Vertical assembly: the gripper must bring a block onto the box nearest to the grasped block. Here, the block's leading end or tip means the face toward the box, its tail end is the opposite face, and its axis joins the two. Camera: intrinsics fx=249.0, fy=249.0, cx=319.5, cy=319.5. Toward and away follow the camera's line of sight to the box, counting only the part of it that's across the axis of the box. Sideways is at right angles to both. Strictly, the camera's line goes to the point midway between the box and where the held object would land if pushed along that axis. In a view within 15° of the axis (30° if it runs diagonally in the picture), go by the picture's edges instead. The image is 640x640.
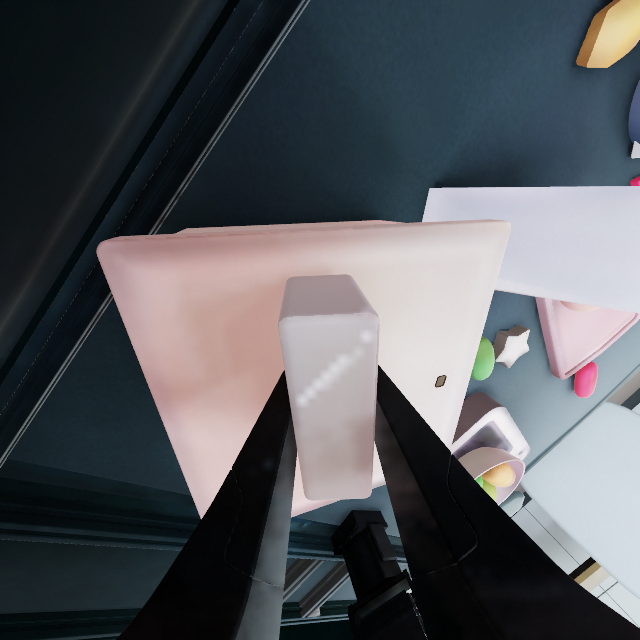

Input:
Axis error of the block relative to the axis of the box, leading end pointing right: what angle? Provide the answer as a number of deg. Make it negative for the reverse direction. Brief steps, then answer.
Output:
Leading end at (325, 361)
30 mm back along its center line: (330, 422)
If it were straight, that would be at (357, 416)
The difference has a component of 25.5 px left
At about 3.42 px/mm, that's 25.5 / 3.42 = 7.5 mm
Its tail end leans asin(7.5 / 30) = 14° that way, so its leading end points right
Answer: 14

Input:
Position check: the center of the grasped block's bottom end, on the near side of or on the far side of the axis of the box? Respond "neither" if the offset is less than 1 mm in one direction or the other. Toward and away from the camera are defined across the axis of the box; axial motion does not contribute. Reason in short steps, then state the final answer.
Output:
Leading end at (325, 361), box at (348, 401)
Gap along the axis ≈ 3.8 mm
Pushed straight on, it lands at (322, 356)
Its miss has a component of 51.8 px to the near side
Scale that way ≈ 1.69 px/mm
Offset = 51.8 / 1.69 = 30.7 mm
Answer: near side

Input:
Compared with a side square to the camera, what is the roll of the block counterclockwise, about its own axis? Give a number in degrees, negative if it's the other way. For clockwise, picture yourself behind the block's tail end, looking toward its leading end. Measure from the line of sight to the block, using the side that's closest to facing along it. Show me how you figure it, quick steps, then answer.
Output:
Across its leading end, its midline runs from (295, 363) to (354, 359)
Square to the camera, that would run from (295, 364) to (354, 358)
So it's rolled about 2° clockwise
Answer: -2

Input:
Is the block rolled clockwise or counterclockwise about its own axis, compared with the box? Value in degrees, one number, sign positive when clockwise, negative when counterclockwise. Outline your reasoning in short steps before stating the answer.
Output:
Across its leading end, its midline runs from (295, 363) to (354, 359)
Matched to the box, that would run from (295, 362) to (354, 360)
So it's rolled about 2° counterclockwise
Answer: -2
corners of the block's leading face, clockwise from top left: (284, 276), (355, 271), (354, 422), (303, 426)
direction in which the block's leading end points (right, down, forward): [-0.04, -0.44, 0.90]
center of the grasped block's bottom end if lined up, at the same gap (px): (351, 407)
